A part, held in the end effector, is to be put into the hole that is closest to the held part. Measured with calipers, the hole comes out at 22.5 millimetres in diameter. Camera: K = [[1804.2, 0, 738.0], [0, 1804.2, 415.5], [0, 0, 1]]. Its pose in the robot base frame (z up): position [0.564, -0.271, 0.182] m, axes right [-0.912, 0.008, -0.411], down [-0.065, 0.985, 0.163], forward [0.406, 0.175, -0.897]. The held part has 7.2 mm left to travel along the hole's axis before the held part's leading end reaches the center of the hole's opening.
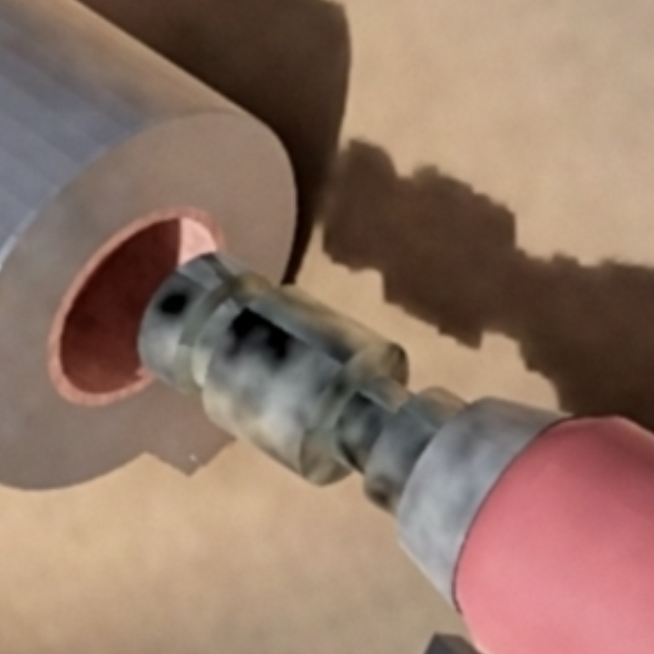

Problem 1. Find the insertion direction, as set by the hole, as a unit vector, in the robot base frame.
[0.88, -0.47, 0.00]
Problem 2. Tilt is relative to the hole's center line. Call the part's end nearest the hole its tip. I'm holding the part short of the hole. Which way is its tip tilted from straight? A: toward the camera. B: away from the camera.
B
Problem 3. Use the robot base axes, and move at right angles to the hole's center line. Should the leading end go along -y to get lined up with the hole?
no
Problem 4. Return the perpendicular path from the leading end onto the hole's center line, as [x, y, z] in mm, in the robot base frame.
[2.0, 3.7, -2.5]
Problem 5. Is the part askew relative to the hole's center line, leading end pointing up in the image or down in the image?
down
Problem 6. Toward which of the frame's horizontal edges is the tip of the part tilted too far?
Toward the bottom edge
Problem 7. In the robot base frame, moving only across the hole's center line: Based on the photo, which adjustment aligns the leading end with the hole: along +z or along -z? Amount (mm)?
2.5 mm -z
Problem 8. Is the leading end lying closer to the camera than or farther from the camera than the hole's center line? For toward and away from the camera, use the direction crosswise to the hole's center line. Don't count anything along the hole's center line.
closer
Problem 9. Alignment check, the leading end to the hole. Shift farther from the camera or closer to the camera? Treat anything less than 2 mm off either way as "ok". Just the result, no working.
farther
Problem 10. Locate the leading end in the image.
(184, 309)
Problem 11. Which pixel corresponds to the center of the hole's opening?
(140, 307)
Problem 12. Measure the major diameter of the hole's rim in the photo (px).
206
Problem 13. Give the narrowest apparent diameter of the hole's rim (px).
115
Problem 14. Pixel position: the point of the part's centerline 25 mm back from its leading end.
(363, 418)
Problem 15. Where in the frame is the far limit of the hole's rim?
(186, 338)
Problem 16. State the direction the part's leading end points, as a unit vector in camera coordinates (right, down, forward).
[-0.83, -0.47, 0.30]
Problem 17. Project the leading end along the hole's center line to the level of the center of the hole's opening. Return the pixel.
(136, 276)
